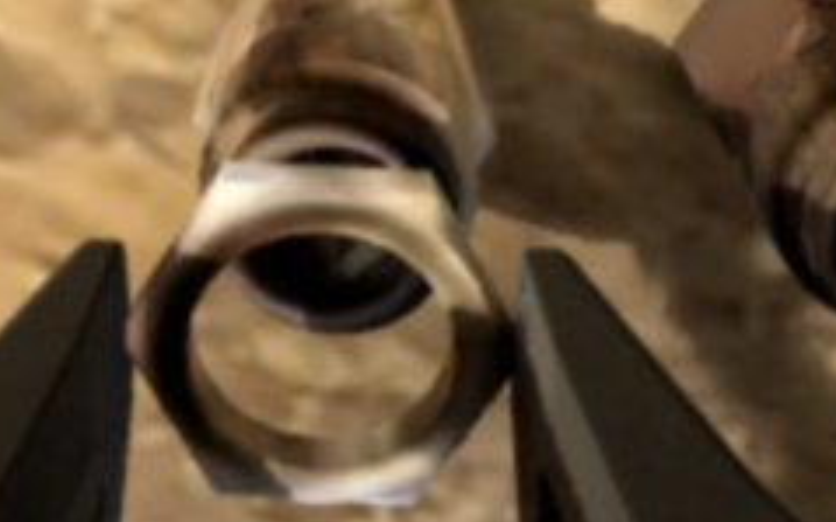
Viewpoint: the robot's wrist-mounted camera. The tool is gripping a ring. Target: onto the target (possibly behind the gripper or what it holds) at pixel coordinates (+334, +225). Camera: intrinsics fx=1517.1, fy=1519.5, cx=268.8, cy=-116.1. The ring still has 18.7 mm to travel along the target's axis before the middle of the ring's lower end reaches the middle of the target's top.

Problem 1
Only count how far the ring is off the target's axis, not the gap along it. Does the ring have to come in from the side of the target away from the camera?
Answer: No
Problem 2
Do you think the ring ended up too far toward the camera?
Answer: Yes
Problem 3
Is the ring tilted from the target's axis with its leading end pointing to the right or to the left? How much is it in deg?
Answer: 2° left
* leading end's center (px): (321, 323)
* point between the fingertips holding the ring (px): (321, 310)
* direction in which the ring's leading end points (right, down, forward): [0.05, -0.26, 0.97]
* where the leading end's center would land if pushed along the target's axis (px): (332, 205)
